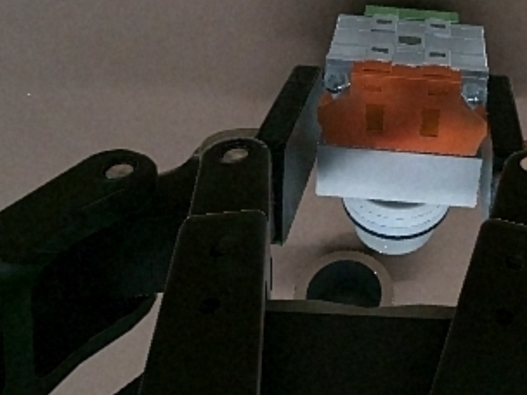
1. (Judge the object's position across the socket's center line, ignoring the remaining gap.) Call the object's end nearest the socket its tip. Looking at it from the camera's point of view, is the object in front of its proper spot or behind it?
front
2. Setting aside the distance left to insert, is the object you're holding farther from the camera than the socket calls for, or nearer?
Nearer
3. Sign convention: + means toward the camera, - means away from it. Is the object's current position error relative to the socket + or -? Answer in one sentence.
The error is +.
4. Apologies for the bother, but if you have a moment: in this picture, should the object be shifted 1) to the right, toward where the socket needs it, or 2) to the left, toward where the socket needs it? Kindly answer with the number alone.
2
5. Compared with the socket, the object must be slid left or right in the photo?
Left
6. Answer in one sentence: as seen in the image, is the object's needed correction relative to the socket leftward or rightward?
Its needed correction is leftward.
